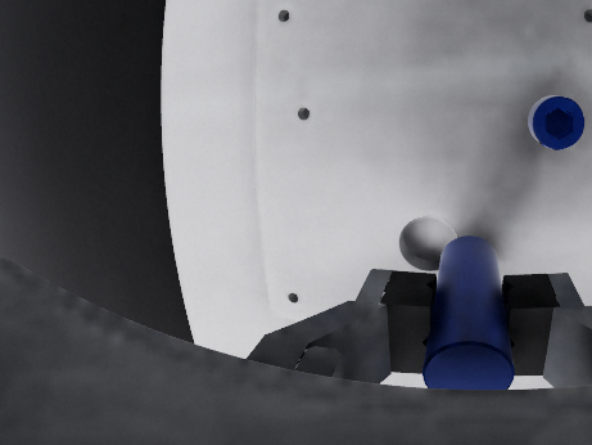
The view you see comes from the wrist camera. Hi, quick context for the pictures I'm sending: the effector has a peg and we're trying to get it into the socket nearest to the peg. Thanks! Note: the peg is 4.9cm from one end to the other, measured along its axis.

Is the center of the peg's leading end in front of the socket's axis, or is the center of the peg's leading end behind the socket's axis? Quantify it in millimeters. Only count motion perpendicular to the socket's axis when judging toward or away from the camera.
behind, 1 mm
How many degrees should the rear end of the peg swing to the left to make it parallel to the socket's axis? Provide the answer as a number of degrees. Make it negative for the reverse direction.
0.7
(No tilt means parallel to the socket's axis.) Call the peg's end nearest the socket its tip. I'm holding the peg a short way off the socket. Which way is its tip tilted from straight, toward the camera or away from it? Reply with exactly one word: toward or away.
toward
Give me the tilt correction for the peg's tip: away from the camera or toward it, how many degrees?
Away from the camera, 1.9°
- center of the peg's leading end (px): [469, 260]
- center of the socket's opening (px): [428, 244]
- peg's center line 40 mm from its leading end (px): [468, 347]
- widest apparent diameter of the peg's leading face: 57 px
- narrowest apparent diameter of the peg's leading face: 50 px
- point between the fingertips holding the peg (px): [468, 296]
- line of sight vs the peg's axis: 25.8°
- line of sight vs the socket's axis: 22.3°
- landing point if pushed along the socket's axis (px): [469, 254]
